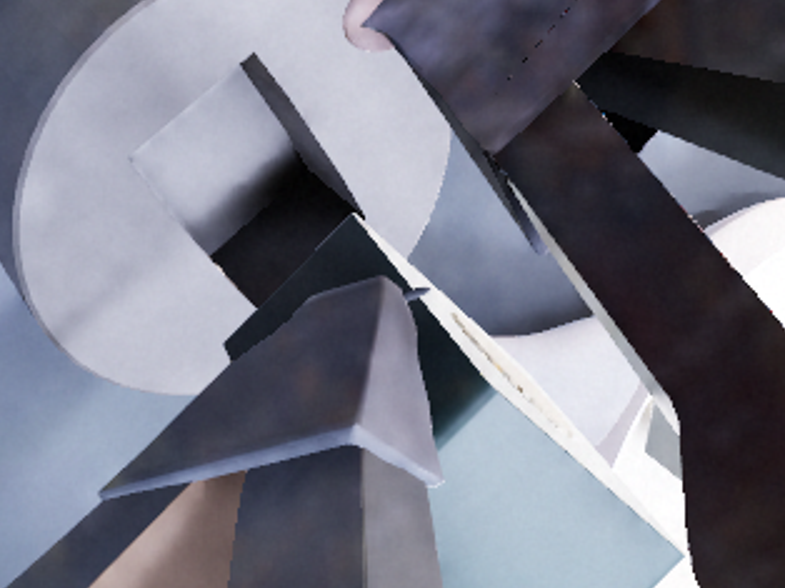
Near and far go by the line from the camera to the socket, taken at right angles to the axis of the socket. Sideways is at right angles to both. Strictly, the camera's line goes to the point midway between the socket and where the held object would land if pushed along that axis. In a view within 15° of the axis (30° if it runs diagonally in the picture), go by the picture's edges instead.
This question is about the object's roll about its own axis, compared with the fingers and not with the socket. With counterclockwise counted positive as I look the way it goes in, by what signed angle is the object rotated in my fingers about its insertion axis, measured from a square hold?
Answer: 8°
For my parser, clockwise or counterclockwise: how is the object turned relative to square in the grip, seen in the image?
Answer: counterclockwise
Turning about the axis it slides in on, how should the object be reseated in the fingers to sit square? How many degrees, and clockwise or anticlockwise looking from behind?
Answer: 8 degrees clockwise
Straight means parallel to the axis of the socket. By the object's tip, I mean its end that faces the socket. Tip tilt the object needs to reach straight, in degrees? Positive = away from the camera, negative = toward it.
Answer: -12°
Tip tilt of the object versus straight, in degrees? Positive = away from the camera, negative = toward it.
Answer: +12°
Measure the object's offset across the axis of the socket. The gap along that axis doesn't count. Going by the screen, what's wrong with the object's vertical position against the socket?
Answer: It's low
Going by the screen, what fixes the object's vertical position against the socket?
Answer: Bring it higher
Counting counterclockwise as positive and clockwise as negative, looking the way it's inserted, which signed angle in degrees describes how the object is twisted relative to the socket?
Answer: 10°
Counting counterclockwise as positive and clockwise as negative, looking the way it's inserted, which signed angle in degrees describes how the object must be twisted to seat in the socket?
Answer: -10°
